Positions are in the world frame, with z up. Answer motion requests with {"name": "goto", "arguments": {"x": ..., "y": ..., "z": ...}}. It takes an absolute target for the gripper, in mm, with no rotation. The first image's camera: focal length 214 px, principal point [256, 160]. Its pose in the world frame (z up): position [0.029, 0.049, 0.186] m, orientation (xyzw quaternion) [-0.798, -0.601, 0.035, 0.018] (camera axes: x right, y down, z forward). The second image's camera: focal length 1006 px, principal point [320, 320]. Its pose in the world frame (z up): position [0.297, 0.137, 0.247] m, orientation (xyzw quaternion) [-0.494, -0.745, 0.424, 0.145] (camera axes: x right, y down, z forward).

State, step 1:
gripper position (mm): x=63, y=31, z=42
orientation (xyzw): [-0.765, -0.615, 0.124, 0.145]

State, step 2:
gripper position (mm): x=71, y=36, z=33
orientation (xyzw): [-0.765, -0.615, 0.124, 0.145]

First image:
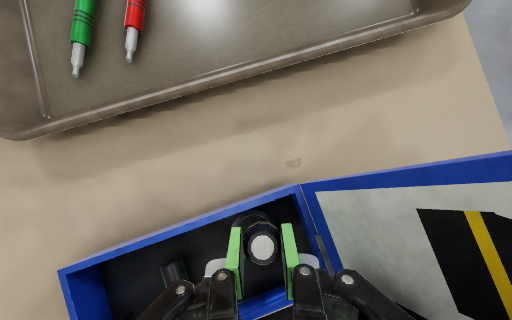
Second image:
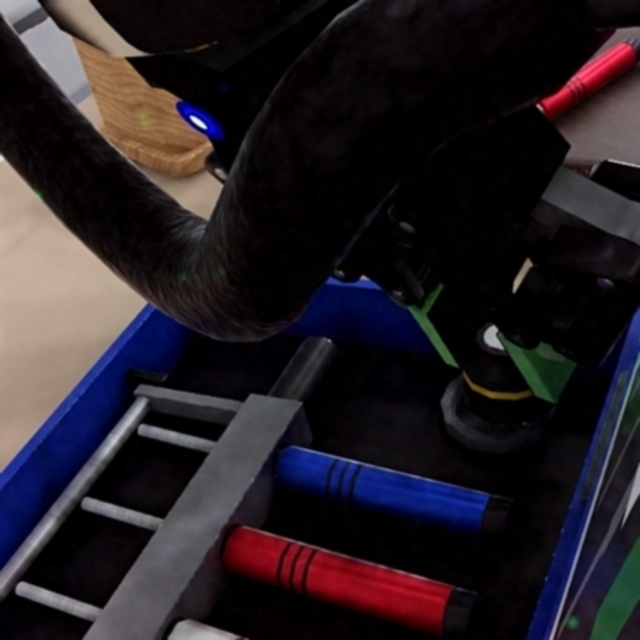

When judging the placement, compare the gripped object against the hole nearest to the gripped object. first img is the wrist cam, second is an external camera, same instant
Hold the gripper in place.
{"name": "goto", "arguments": {"x": 71, "y": 36, "z": 33}}
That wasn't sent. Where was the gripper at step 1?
x=63, y=31, z=42
